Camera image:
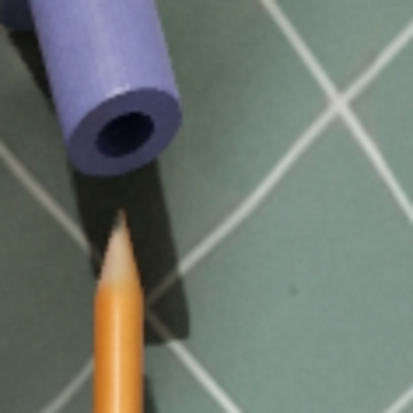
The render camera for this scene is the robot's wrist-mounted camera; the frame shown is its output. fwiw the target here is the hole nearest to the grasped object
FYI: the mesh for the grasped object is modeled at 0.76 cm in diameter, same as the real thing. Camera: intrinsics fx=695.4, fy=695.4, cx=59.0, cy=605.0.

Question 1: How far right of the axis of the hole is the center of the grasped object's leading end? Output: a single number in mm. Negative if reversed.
-3
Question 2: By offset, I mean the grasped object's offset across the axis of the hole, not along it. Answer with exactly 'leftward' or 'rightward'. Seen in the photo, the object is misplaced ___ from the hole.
leftward
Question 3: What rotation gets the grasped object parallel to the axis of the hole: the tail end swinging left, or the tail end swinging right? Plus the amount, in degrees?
Right, 14°
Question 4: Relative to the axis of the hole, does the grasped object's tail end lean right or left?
Left
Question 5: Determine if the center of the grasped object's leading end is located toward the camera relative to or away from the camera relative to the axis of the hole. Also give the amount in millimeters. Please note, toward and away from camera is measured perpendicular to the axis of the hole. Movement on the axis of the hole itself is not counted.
Away, 5 mm
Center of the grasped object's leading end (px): (120, 207)
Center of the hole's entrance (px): (124, 135)
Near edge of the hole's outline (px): (119, 115)
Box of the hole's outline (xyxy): [95, 112, 153, 157]
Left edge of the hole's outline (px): (95, 147)
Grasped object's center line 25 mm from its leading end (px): (118, 369)
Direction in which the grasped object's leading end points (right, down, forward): [0.01, -1.00, -0.01]
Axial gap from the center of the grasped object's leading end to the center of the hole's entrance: 7 mm
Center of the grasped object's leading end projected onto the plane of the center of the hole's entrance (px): (109, 165)
